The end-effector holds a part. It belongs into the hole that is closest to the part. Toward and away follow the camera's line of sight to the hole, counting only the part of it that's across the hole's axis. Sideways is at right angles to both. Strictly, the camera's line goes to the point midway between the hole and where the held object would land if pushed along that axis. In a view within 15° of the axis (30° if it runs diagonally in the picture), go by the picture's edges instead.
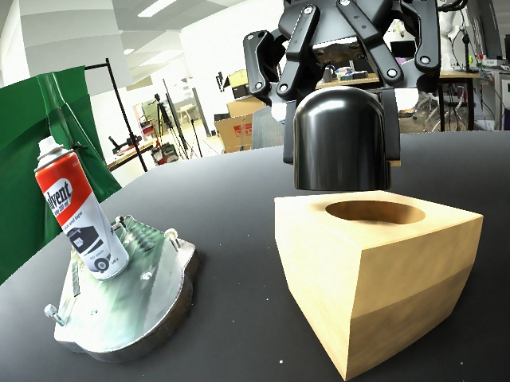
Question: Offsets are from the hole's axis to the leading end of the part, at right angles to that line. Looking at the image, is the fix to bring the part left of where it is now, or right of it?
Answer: The fix is to bring it right.
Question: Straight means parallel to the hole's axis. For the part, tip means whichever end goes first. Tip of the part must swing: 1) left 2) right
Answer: 1
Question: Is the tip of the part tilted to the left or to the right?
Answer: The tip is tilted to the right.
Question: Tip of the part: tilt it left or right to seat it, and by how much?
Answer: Left by 2°
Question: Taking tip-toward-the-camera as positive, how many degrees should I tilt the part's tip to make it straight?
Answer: -4 degrees
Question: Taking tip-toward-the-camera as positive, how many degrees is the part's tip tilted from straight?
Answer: 4 degrees
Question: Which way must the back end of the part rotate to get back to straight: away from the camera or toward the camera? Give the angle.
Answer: Toward the camera, 4°
